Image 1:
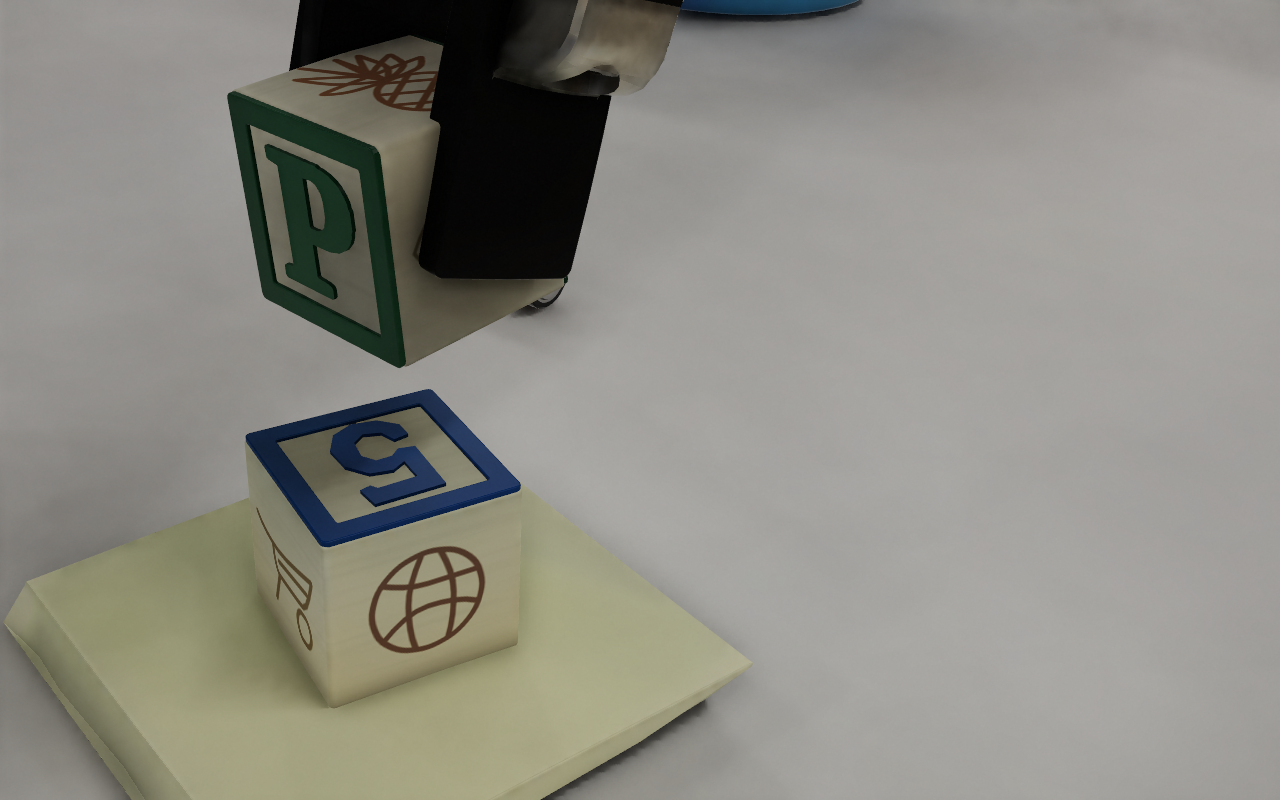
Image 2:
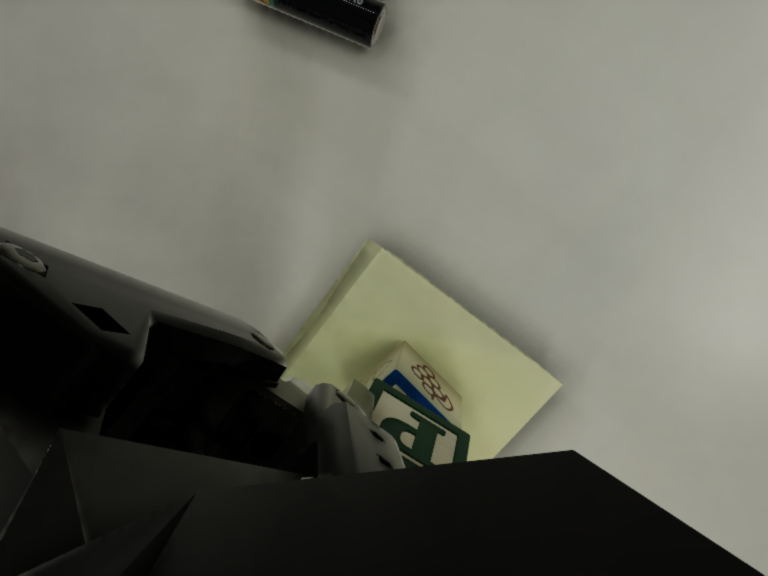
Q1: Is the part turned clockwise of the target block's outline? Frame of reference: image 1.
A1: No.
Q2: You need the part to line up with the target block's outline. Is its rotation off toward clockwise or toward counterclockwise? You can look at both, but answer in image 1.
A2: It's off toward counterclockwise.
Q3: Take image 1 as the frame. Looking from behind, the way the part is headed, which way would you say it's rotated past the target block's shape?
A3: Counterclockwise.
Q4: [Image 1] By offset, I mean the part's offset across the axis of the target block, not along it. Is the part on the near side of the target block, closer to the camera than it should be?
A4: No
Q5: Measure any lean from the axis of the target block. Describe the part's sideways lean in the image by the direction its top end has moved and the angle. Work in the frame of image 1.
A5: Left, 5.1°
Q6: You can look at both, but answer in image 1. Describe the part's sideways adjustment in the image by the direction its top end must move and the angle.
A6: Right, 5.1°
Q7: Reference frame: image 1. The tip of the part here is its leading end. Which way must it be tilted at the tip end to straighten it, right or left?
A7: left
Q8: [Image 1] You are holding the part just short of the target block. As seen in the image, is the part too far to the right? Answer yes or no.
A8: Yes
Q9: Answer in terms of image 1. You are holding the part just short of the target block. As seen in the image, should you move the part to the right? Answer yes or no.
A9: No
